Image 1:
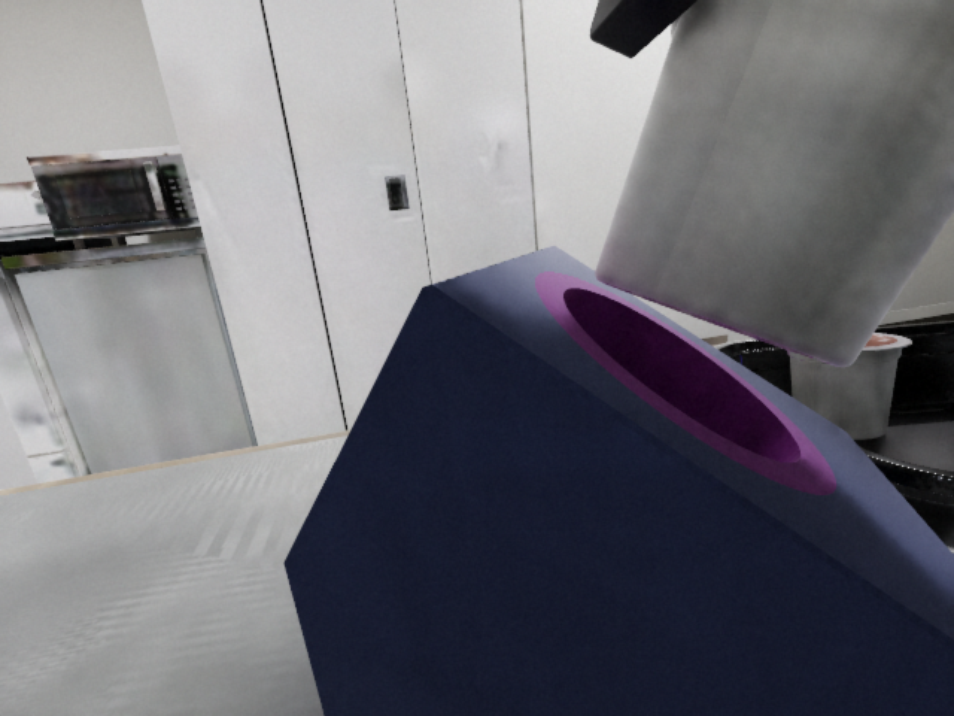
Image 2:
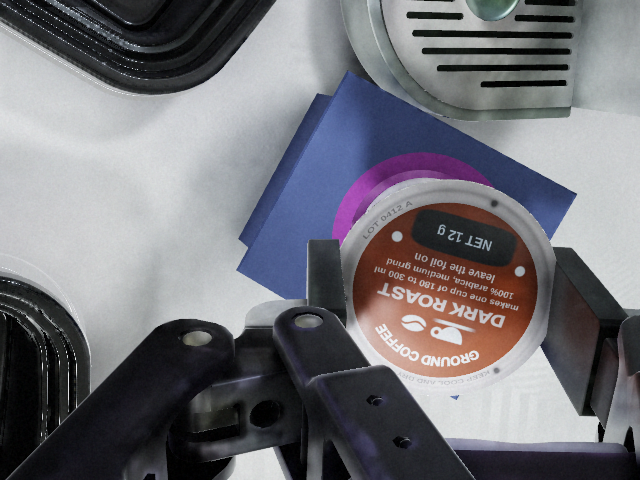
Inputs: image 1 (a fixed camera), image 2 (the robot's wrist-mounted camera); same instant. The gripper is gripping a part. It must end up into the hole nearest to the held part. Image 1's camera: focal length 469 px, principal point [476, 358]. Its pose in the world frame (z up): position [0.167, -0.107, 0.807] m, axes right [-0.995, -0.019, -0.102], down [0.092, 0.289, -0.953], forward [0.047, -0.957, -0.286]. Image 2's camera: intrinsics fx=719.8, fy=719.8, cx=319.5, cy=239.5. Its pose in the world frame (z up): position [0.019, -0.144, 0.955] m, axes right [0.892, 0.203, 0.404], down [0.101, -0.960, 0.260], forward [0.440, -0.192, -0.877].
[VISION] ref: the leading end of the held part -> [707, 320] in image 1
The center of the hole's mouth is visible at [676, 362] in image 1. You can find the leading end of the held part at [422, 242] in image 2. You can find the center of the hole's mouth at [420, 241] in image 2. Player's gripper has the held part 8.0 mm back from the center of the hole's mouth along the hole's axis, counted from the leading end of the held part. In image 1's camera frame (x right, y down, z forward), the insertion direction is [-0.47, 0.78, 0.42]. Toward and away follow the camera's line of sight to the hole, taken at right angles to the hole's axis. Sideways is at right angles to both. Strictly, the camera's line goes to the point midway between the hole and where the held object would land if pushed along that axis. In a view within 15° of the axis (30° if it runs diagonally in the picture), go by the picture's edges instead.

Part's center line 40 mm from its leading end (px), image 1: [839, 42]
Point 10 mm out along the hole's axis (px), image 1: [718, 311]
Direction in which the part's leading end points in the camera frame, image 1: [-0.33, 0.92, 0.22]
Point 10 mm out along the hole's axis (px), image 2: [420, 241]
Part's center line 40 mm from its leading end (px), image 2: [441, 286]
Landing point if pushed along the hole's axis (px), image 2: [422, 242]
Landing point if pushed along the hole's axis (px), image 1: [673, 361]

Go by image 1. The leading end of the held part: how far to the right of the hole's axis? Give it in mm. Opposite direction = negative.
-0.4

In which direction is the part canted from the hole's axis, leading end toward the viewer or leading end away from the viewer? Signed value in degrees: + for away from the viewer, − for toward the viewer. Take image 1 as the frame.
-7

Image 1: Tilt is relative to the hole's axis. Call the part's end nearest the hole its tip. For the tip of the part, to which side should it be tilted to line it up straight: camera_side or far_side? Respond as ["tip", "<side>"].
["tip", "far_side"]

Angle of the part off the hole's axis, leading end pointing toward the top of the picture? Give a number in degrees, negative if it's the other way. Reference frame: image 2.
+15

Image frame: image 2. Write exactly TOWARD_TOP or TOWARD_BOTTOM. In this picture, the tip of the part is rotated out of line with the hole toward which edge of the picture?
TOWARD_TOP
